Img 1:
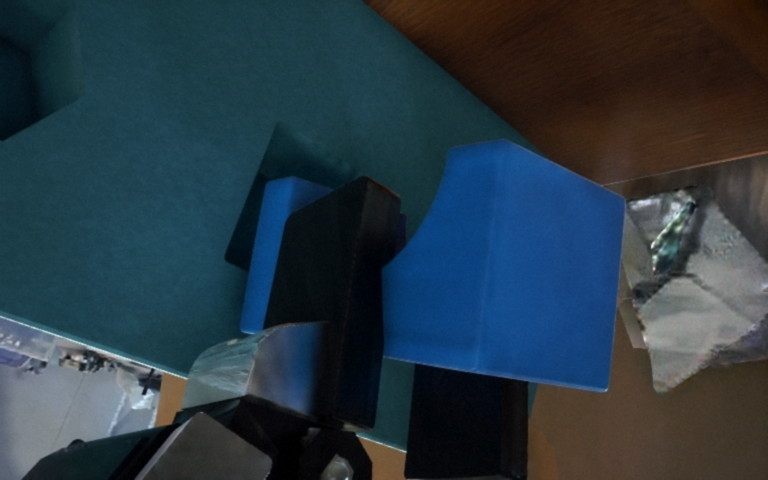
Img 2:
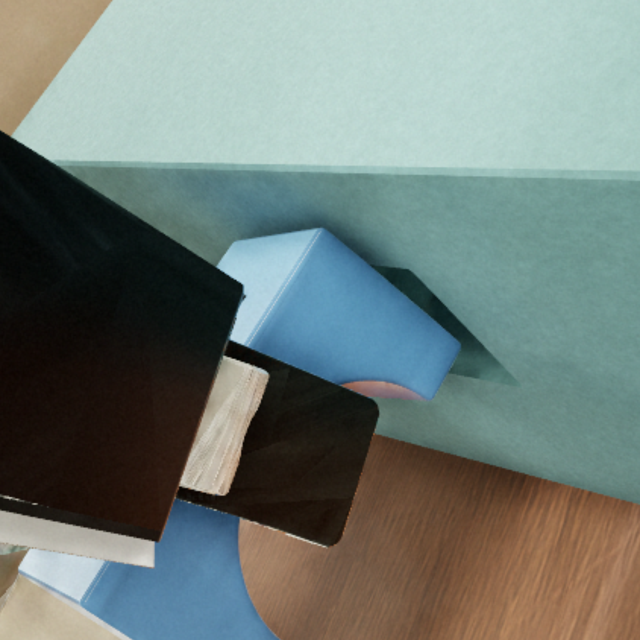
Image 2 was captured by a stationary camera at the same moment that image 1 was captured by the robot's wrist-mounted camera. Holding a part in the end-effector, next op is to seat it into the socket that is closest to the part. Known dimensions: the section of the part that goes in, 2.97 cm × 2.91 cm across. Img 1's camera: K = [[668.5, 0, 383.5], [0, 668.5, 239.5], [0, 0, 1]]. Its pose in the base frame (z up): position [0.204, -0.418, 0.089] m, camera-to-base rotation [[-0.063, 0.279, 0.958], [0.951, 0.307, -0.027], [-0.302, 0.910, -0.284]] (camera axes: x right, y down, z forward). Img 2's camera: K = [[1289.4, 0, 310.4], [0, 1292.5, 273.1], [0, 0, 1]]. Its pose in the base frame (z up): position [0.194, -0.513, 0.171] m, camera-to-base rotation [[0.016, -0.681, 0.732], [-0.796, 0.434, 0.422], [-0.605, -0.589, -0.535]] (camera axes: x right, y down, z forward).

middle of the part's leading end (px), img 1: (313, 269)
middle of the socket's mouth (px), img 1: (311, 220)
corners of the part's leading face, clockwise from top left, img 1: (264, 180), (379, 217), (357, 350), (236, 331)
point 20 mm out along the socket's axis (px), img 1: (371, 214)
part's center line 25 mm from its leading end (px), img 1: (392, 269)
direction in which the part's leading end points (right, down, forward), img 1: [-0.63, 0.03, 0.77]
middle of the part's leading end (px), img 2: (345, 289)
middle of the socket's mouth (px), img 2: (401, 320)
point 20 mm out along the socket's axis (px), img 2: (337, 429)
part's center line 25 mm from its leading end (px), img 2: (262, 427)
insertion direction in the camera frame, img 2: [0.50, -0.80, 0.32]
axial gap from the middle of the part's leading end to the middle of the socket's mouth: 1.4 mm
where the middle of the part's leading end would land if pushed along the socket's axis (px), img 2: (350, 282)
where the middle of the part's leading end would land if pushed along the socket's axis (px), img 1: (309, 269)
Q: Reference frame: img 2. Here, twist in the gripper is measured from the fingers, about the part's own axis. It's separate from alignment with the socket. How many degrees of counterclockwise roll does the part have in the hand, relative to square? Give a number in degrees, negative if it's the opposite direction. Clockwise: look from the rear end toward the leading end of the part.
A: +11.0
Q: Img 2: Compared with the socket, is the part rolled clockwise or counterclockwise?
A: counterclockwise
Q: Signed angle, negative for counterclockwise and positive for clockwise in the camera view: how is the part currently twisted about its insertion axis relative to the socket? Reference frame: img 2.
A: -11.4°
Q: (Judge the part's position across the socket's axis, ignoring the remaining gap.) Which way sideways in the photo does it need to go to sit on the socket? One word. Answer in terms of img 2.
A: right
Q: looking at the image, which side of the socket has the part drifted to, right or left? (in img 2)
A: left
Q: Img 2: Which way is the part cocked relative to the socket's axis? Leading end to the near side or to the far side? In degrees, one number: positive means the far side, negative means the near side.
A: +0.3
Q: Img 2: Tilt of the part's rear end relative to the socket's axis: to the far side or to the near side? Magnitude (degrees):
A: 0.3° to the near side
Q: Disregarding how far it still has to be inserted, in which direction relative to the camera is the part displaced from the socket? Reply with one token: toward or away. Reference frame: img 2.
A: toward
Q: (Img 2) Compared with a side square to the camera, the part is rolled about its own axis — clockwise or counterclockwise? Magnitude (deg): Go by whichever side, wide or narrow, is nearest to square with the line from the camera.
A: 24.6° clockwise
